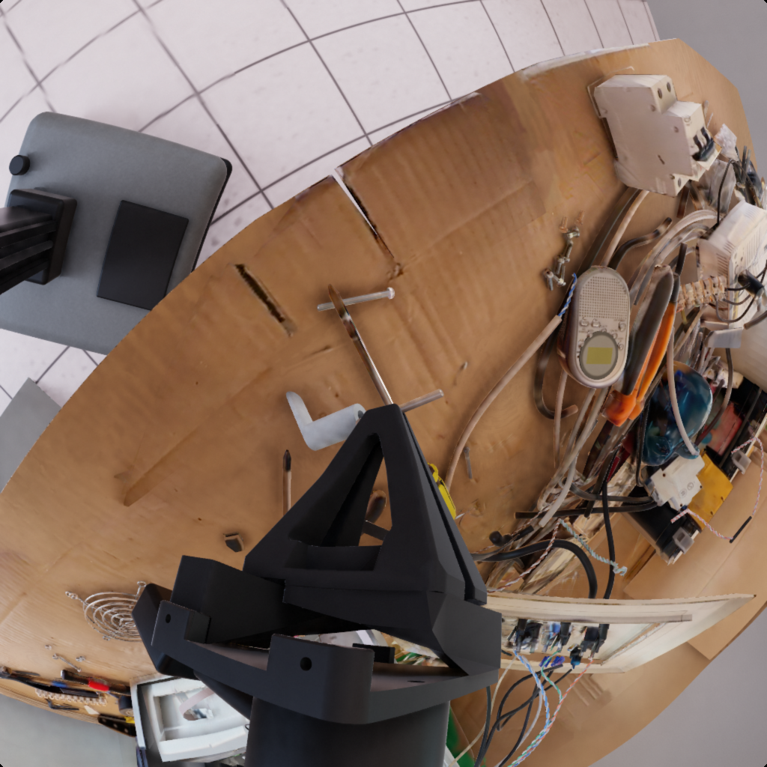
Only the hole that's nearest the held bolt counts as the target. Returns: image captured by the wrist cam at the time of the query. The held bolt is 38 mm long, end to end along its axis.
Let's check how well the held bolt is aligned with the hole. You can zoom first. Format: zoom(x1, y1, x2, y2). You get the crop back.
zoom(330, 390, 430, 490)
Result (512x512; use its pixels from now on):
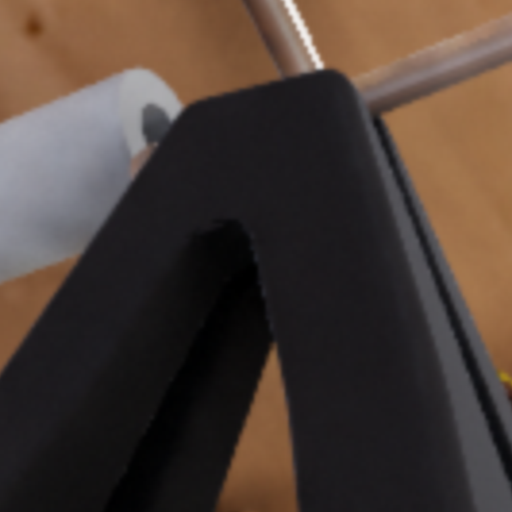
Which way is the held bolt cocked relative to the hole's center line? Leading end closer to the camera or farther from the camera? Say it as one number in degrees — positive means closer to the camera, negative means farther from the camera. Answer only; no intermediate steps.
4
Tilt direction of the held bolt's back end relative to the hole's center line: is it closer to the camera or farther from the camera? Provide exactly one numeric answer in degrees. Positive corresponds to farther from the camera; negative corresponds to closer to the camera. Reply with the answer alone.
4
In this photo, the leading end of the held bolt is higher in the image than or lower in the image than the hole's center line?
Lower
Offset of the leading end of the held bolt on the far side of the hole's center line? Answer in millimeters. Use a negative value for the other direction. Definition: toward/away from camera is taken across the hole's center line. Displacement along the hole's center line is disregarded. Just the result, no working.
-7.7
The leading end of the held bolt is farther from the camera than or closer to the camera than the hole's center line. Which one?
Closer
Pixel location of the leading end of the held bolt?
(139, 188)
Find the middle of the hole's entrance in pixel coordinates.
(162, 139)
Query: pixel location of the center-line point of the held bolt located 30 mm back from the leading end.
(480, 47)
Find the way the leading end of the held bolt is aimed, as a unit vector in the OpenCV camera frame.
[-0.87, 0.39, 0.30]
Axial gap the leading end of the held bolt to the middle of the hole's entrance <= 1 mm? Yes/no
Yes
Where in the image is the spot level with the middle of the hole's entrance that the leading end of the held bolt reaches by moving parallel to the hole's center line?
(137, 189)
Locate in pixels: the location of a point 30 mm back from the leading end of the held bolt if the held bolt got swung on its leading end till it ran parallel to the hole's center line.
(477, 54)
